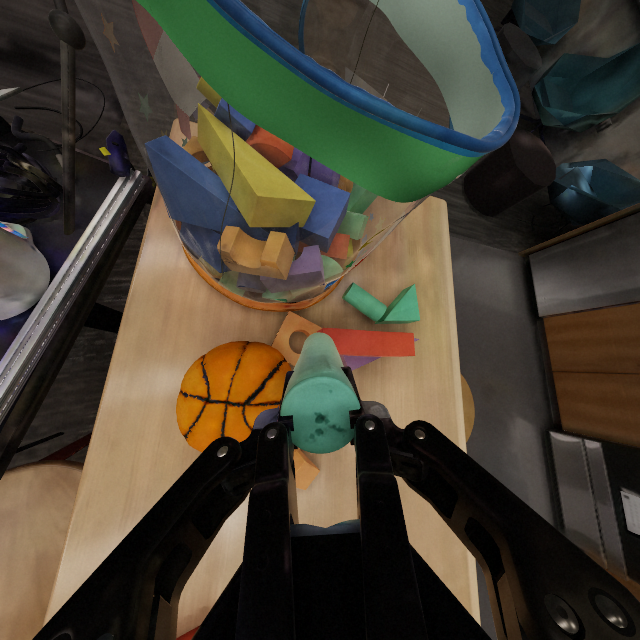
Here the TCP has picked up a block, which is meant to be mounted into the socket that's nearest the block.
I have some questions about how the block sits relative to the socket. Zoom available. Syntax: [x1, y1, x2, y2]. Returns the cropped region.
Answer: [260, 230, 420, 390]
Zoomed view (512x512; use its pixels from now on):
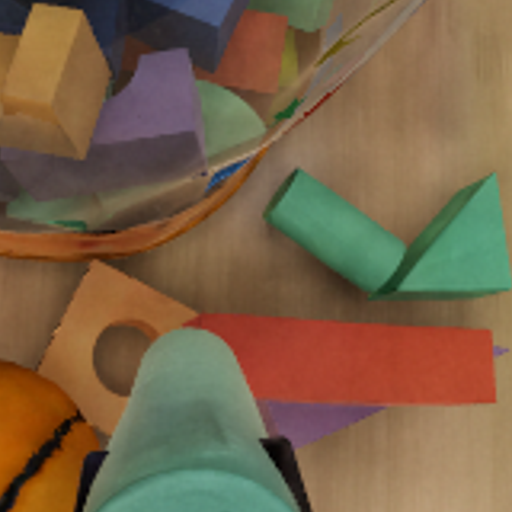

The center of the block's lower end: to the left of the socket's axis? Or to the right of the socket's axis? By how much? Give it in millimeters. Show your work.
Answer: Leading end at (189, 377), socket at (130, 357)
Gap along the axis ≈ 94.9 mm
Pushed straight in, it lands at (138, 390)
Its miss has a component of 8.9 px to the right
Scale that way ≈ 1.97 px/mm
Offset = 8.9 / 1.97 = 4.5 mm
So: 4.5 mm right

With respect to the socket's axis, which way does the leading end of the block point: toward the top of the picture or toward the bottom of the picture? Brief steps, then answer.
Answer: Leading end at (189, 377)
50 mm back along its center line: (189, 410)
If it were straight, that would be at (234, 366)
The difference has a component of 45.0 px toward the bottom of the picture
At about 3.39 px/mm, that's 45.0 / 3.39 = 13.3 mm
Its tail end leans asin(13.3 / 50) = 15° that way, so its leading end points toward the top of the picture
So: up

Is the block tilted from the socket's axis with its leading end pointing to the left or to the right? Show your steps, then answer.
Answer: Leading end at (189, 377)
50 mm back along its center line: (189, 410)
If it were straight, that would be at (234, 366)
The difference has a component of 41.3 px to the left
At about 3.2 px/mm, that's 41.3 / 3.2 = 12.9 mm
Its tail end leans asin(12.9 / 50) = 15° that way, so its leading end points to the right
So: right

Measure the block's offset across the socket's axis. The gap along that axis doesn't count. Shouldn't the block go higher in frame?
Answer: Yes
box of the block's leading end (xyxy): [139, 327, 239, 426]
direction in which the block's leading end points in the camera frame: [0.00, -0.07, 1.00]
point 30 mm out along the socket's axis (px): (142, 350)
